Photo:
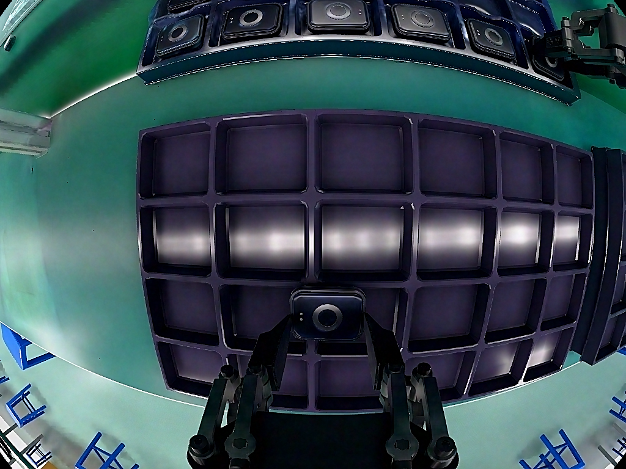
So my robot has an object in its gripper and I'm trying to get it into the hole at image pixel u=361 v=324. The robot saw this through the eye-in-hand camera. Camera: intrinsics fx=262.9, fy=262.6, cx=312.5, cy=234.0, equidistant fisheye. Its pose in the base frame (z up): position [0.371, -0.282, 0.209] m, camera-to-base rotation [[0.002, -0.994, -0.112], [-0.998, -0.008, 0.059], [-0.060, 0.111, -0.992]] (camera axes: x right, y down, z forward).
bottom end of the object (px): (327, 311)
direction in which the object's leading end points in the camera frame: [0.07, -0.11, 0.99]
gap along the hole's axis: 2.9 mm
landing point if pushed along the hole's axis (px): (327, 310)
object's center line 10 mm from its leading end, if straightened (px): (327, 317)
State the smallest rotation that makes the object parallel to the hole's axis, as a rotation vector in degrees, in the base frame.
[0, 0, 0]
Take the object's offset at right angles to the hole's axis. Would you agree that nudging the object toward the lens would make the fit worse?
Yes
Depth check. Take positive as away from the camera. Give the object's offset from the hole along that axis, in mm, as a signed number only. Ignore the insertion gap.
-14.8
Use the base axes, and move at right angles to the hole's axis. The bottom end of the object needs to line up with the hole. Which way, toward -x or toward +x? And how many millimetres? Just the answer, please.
-x, 11.2 mm
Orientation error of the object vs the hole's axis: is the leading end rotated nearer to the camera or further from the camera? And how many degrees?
0°
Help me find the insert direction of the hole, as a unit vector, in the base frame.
[0.00, 0.00, -1.00]
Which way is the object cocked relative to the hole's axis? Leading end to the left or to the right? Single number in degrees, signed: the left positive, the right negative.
0
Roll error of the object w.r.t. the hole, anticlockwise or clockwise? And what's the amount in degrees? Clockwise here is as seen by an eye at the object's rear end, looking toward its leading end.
0°
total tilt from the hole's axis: 0°
